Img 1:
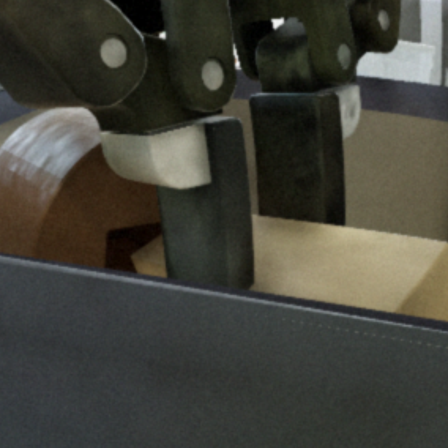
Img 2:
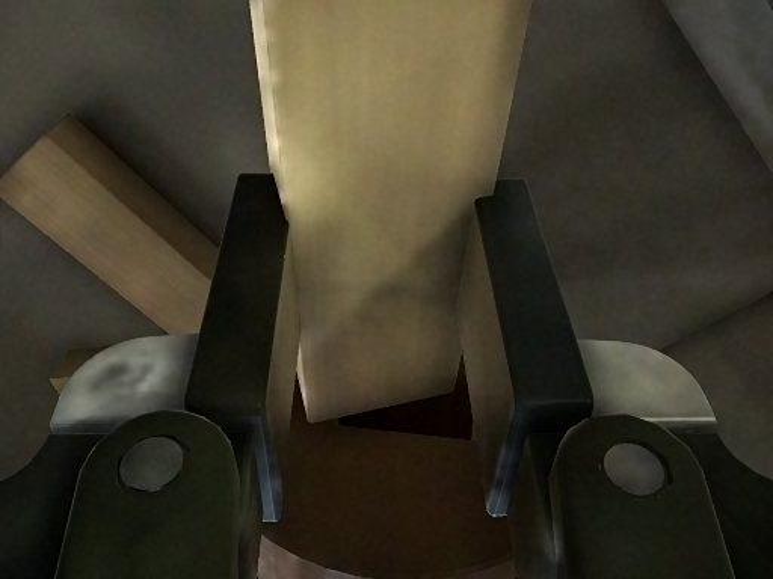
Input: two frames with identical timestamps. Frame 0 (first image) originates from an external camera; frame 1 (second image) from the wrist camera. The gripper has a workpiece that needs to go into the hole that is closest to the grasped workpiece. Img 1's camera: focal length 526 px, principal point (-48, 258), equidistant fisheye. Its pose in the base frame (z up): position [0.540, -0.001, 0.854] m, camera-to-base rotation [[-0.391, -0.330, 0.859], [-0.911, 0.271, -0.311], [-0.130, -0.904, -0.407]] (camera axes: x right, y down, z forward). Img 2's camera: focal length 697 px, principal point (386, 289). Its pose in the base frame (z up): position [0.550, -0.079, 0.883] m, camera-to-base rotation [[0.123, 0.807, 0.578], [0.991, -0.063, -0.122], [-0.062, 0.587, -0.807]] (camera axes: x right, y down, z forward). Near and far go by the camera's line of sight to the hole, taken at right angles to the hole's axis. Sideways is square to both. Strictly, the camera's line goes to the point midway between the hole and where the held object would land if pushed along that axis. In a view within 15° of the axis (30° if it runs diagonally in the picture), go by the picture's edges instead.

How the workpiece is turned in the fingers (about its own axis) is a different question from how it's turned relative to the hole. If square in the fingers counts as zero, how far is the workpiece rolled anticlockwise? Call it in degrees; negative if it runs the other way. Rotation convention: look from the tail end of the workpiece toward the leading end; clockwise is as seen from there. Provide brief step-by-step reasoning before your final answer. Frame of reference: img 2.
Across its leading end, its midline runs from (300, 388) to (441, 358)
Square in the fingers, that would run from (299, 373) to (444, 373)
So it's rolled about 14° anticlockwise
=> 14
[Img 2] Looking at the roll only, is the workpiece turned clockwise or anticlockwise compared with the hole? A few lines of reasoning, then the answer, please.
Across its leading end, its midline runs from (300, 388) to (441, 358)
Matched to the hole, that would run from (300, 363) to (444, 383)
So it's rolled about 23° anticlockwise
=> anticlockwise
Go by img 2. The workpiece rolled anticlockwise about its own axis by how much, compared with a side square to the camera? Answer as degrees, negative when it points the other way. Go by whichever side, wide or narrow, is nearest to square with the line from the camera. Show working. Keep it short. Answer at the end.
Across its leading end, its midline runs from (300, 388) to (441, 358)
Square to the camera, that would run from (299, 371) to (445, 375)
So it's rolled about 16° anticlockwise
=> 16
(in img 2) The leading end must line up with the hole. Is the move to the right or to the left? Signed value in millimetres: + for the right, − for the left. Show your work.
Leading end at (372, 373), hole at (402, 397)
Gap along the axis ≈ 5.8 mm
Pushed straight in, it lands at (372, 397)
Its miss has a component of 30.2 px to the left
Scale that way ≈ 5.59 px/mm
Offset = 30.2 / 5.59 = 5.4 mm
=> 5.4
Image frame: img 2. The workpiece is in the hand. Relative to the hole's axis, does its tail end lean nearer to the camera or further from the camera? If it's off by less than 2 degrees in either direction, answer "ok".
nearer
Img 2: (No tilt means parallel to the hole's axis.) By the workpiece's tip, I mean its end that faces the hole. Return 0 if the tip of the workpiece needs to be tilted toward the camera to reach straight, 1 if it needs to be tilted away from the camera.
0
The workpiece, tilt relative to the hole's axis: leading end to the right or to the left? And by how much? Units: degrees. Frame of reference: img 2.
1 degree left
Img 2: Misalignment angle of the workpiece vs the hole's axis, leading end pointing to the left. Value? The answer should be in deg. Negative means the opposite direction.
1
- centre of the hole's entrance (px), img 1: (146, 251)
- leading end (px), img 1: (174, 254)
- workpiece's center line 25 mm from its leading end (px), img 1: (233, 269)
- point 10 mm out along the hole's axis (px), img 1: (167, 265)
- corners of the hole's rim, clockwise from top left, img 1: (106, 230), (186, 217), (180, 270), (103, 287)
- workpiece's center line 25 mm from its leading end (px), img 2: (375, 279)
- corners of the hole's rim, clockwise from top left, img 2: (336, 360), (479, 374), (476, 440), (318, 423)
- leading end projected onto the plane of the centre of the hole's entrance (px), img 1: (162, 246)
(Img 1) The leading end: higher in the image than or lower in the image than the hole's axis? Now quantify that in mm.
3.5 mm higher
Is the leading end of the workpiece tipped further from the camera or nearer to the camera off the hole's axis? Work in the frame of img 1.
further
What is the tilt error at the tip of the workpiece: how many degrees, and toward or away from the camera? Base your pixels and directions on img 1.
10° away from the camera
